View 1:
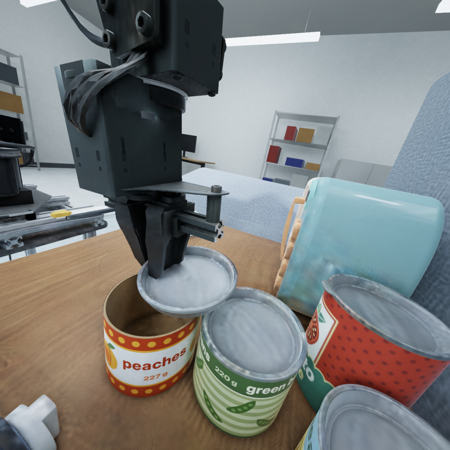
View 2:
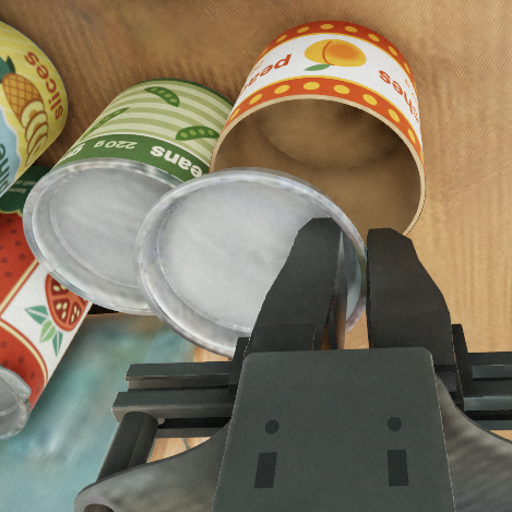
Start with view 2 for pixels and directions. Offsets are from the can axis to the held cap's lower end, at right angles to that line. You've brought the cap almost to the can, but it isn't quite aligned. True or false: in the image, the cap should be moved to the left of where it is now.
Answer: False
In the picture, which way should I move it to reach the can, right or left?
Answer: right
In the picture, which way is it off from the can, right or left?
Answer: left
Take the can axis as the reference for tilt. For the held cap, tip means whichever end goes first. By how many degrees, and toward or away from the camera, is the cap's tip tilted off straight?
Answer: 6.4 degrees, away from the camera.
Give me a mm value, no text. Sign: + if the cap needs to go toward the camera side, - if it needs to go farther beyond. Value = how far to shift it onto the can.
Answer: 16.9
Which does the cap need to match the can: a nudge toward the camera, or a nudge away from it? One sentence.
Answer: It needs a nudge toward the camera.
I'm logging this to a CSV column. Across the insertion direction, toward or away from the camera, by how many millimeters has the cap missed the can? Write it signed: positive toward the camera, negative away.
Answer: -16.9
